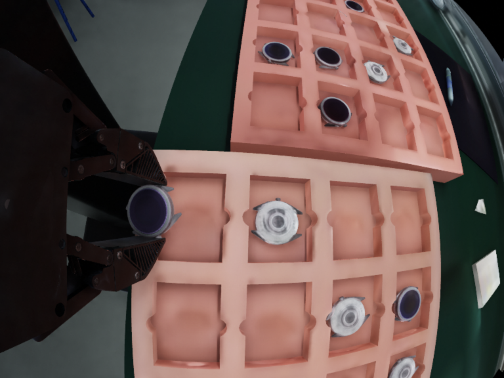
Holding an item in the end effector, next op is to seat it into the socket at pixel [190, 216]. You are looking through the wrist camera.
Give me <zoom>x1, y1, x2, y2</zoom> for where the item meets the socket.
<zoom>70, 110, 290, 330</zoom>
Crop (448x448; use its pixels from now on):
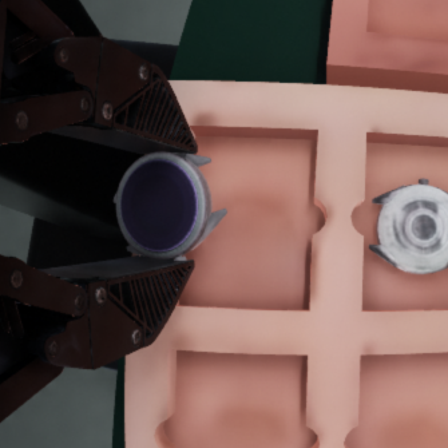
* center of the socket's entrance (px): (245, 216)
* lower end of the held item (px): (169, 205)
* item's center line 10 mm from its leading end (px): (157, 205)
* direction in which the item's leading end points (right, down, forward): [0.11, 0.11, 0.99]
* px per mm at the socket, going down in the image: 2.3
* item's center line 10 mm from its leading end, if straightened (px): (163, 201)
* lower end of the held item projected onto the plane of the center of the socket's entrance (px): (178, 212)
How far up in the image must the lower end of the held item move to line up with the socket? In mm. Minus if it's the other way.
-0.2
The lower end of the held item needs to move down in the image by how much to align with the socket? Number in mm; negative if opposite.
0.2
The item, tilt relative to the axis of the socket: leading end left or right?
right
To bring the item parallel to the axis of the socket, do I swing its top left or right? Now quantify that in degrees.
right, 14.4°
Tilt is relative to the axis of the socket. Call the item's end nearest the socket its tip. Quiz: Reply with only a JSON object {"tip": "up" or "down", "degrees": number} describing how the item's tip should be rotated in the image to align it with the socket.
{"tip": "down", "degrees": 9.0}
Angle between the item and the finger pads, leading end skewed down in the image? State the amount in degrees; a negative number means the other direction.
0.5
